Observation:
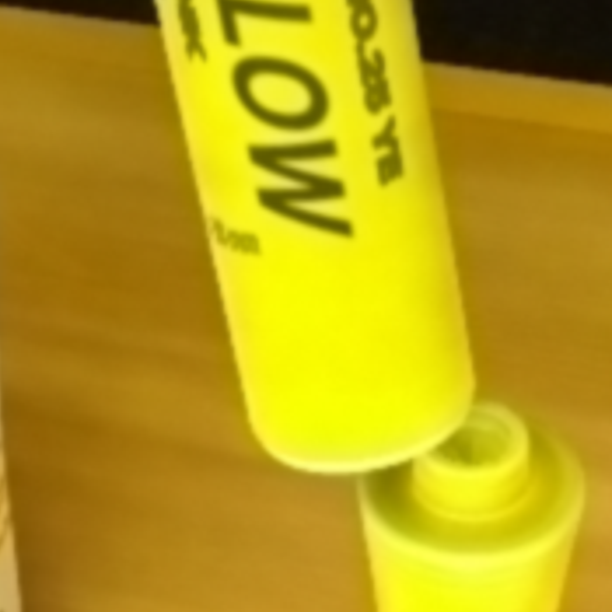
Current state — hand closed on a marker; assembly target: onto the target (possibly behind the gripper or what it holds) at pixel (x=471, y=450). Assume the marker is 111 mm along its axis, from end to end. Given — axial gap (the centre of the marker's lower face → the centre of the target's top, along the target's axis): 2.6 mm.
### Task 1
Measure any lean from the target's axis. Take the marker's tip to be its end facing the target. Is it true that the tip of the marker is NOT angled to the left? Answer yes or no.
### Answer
yes
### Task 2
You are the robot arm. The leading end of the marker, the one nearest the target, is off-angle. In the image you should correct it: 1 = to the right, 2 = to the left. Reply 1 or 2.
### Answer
2
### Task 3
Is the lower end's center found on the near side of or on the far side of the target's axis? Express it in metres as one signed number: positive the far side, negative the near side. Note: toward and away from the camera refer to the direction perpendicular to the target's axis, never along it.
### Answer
0.0014
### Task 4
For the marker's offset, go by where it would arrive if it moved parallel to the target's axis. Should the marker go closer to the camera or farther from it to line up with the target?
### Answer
Closer
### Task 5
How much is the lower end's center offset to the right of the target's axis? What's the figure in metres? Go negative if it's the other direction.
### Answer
-0.0086
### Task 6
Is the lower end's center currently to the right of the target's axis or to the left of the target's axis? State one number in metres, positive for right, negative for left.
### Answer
-0.0086
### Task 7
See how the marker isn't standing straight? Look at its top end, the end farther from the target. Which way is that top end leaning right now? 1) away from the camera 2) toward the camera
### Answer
1
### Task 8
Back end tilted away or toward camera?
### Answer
away
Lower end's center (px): (364, 415)
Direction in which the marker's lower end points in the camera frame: [0.22, 0.81, 0.54]
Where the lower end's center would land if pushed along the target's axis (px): (365, 438)
